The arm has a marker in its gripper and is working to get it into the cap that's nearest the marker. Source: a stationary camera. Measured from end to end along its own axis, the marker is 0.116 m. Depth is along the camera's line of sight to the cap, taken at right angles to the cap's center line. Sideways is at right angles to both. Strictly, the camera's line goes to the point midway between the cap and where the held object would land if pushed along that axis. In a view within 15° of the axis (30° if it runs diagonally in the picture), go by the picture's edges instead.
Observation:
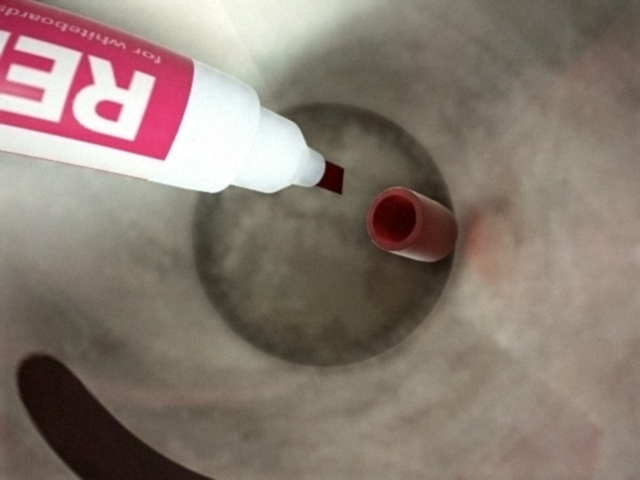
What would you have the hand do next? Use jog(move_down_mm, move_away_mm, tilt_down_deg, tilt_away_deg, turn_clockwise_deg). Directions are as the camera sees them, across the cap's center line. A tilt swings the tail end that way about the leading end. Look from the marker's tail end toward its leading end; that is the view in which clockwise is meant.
jog(2.8, 0.9, 0, -2, 0)

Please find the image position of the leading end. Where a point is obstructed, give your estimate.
(338, 183)

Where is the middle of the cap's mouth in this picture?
(393, 218)

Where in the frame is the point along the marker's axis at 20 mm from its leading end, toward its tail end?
(250, 151)

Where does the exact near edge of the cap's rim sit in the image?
(414, 227)

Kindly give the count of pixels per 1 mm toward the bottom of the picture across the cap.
4.0

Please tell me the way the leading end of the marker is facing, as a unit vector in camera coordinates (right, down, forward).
[0.67, 0.12, 0.73]

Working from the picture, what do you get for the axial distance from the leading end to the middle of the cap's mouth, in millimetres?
25.5 mm

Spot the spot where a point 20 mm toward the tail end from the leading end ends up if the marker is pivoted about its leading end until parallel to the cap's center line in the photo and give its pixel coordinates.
(253, 151)

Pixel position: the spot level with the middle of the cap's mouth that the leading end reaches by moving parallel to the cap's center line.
(400, 209)
